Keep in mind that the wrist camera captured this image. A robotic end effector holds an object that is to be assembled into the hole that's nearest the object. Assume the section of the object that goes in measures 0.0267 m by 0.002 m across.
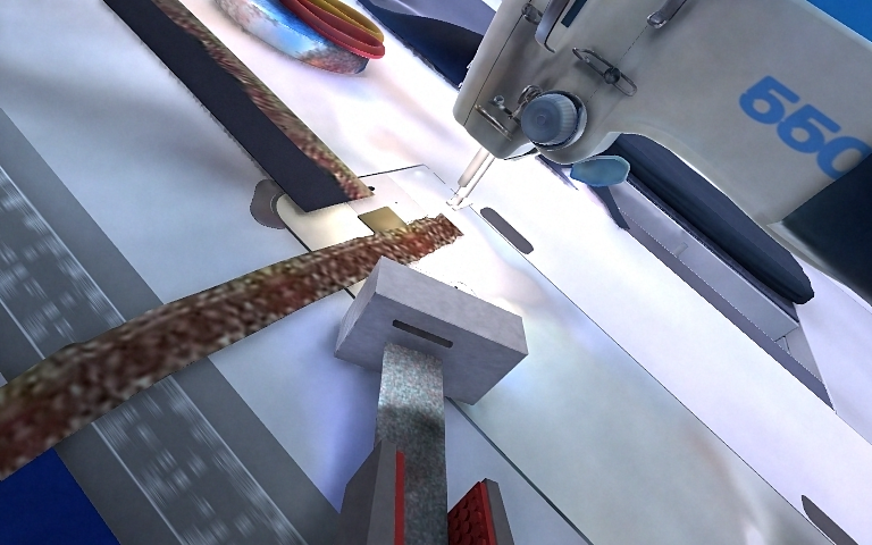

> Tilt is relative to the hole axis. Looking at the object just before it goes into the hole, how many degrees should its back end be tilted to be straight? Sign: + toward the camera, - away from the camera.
-3.4°

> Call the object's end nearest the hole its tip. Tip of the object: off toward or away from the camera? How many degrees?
Away, 3.4°

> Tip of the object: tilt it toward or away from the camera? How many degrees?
Toward, 3.4°

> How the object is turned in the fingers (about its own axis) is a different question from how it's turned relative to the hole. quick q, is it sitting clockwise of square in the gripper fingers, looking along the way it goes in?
no

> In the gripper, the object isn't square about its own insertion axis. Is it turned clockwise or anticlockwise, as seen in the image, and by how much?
anticlockwise, 6.4°

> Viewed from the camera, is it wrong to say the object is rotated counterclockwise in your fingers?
No

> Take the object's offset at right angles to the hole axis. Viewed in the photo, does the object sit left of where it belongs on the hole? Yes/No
Yes

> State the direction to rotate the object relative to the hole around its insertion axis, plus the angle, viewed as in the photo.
clockwise, 4.0°

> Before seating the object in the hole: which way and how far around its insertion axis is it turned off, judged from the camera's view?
counterclockwise 4.0°

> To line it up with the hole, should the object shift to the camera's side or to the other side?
the camera's side

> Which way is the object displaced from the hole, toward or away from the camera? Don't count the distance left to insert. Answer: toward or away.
away
